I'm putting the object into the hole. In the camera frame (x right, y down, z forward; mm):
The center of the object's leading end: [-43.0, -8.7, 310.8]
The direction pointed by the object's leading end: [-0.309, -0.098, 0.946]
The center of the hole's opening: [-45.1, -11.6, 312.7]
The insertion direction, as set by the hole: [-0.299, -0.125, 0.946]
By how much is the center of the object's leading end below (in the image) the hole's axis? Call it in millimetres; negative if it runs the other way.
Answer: 3
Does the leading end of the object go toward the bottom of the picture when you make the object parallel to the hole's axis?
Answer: No
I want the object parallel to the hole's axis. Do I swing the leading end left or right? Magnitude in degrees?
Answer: Right, 1 degree
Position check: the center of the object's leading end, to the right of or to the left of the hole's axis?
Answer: Right
